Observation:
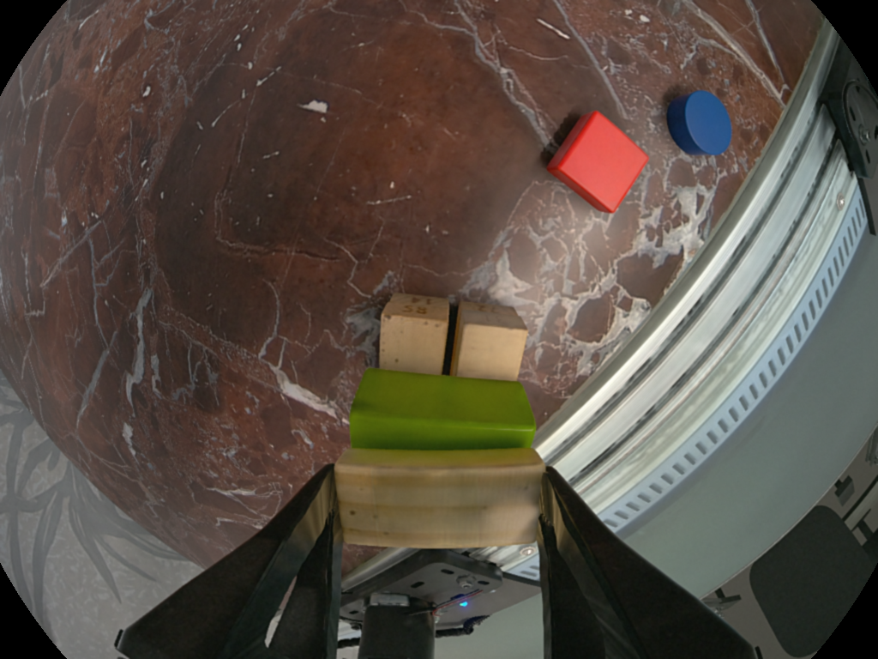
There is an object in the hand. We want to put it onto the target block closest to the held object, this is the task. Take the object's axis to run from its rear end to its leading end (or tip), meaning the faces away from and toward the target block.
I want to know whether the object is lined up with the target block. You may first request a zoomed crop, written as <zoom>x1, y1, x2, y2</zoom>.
<zoom>260, 260, 600, 600</zoom>
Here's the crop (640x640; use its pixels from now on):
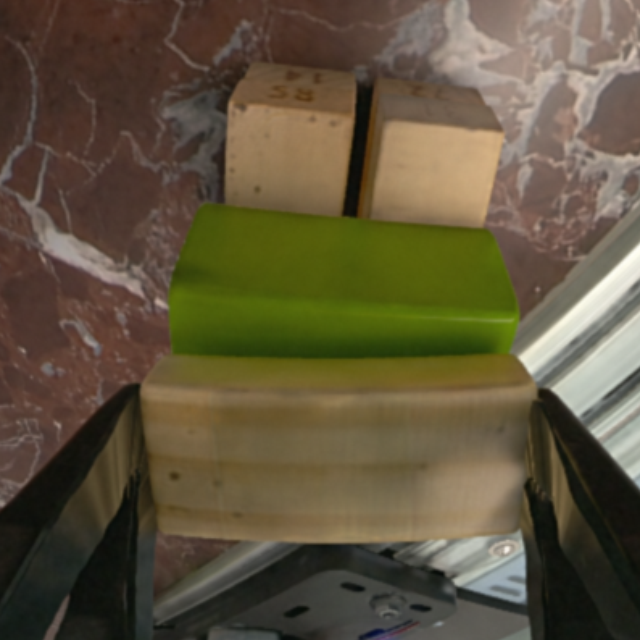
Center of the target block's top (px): [338, 370]
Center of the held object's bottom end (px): [339, 432]
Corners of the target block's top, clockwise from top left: [164, 284], [524, 316], [484, 431], [173, 405]
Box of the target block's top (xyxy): [164, 284, 524, 431]
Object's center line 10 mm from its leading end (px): [338, 461]
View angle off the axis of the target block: 44.2 degrees
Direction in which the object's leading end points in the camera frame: [0.02, -0.03, 1.00]
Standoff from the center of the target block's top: 9 mm
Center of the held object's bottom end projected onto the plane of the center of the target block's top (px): [341, 395]
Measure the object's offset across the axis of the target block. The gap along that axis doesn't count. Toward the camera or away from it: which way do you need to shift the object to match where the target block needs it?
Toward
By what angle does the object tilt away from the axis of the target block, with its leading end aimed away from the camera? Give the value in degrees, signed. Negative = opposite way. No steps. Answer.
21.4
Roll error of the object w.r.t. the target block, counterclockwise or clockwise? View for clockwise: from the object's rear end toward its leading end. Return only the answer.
Counterclockwise
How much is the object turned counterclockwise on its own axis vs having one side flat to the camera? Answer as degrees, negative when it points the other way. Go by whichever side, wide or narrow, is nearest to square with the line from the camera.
2.1
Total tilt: 21.4 degrees
